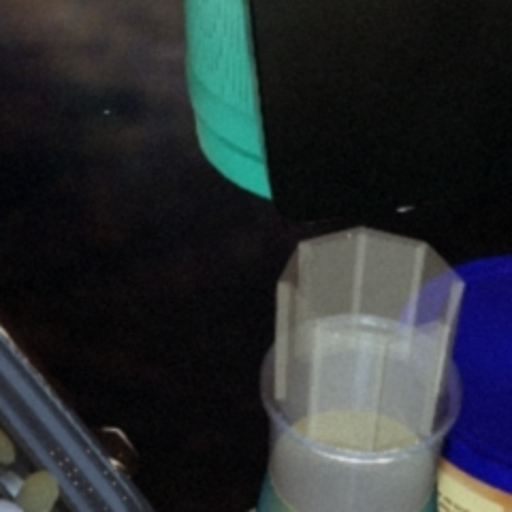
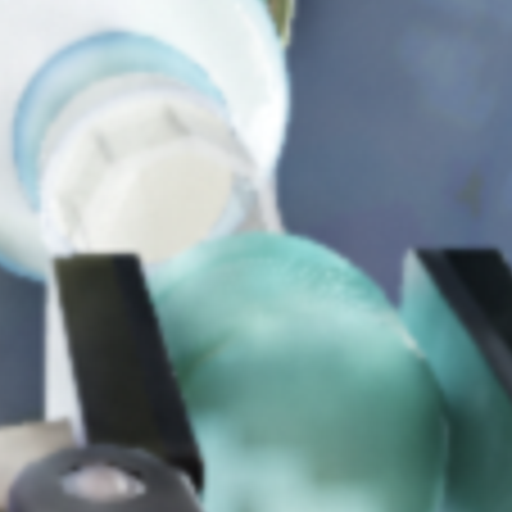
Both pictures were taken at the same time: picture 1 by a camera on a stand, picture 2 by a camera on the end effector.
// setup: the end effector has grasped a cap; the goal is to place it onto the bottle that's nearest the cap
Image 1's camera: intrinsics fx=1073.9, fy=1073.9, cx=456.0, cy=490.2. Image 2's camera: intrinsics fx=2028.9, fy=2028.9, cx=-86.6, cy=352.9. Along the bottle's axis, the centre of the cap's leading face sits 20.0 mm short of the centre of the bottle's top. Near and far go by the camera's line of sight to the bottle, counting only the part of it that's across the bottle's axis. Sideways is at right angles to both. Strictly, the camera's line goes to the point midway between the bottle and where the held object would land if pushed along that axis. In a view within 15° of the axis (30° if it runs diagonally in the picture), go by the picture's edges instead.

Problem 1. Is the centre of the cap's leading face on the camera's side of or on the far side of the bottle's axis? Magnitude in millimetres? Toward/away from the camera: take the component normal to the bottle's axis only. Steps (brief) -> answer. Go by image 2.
Image 2: leading end at (249, 367), bottle at (179, 242)
Image 1: leading end at (335, 134), bottle at (372, 282)
Let g be the gap along the axis, d the offset away from image 2's camera, and s the offset to the right in image 2
s ≈ -0.3 mm
In image 2 it looks 12.5 mm out along the axis: 0.3 g + 0.95 d = 12.5
In image 1 it looks 13.0 mm out along the axis: 0.79 g - 0.44 d - 0.42 s = 13.0
Solving: g = 20.1 mm, d = 6.8 mm
Answer: 6.8 mm to the far side
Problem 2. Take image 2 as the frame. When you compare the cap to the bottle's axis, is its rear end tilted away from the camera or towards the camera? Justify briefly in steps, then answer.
Leading end at (249, 367)
20 mm back along its center line: (294, 458)
If it were straight, that would be at (297, 449)
The difference has a component of 7.1 px away from the camera
At about 11.77 px/mm, that's 7.1 / 11.77 = 0.6 mm
Its rear end leans asin(0.6 / 20) = 2° that way, so its leading end points towards the camera
Answer: Away
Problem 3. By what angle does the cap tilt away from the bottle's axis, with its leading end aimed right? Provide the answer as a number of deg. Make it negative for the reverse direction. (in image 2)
2
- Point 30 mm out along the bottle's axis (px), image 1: (400, 13)
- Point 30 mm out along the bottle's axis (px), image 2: (236, 337)
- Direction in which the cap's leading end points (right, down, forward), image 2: [-0.02, -0.35, 0.94]
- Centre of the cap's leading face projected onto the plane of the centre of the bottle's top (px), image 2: (211, 301)
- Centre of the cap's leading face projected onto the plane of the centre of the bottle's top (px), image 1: (324, 304)
